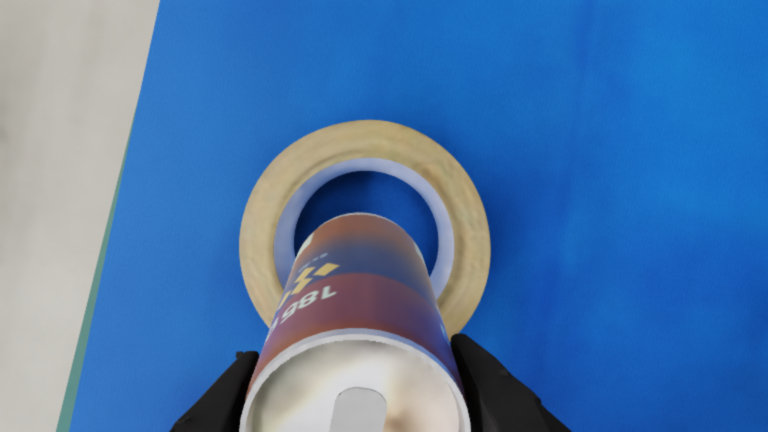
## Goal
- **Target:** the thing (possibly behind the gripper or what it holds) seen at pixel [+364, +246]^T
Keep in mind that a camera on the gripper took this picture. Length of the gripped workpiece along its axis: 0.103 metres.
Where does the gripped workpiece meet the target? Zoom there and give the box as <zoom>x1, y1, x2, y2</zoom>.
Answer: <zoom>170, 30, 560, 420</zoom>
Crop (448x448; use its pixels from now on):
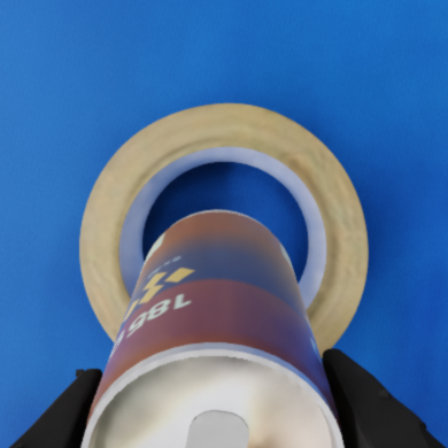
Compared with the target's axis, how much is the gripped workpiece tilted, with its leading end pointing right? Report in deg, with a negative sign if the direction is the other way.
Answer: -1
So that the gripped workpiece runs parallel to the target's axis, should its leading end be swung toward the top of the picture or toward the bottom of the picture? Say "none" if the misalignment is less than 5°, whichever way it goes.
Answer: down
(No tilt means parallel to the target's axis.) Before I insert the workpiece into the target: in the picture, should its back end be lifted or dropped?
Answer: Lifted
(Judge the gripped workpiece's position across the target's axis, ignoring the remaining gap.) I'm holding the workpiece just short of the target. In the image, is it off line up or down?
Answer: down
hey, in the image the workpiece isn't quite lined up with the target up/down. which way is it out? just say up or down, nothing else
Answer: down
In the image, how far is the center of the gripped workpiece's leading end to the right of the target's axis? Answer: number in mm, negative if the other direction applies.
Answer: -1
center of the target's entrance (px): (222, 248)
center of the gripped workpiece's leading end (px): (218, 278)
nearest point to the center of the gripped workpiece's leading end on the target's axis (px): (222, 249)
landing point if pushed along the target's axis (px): (219, 275)
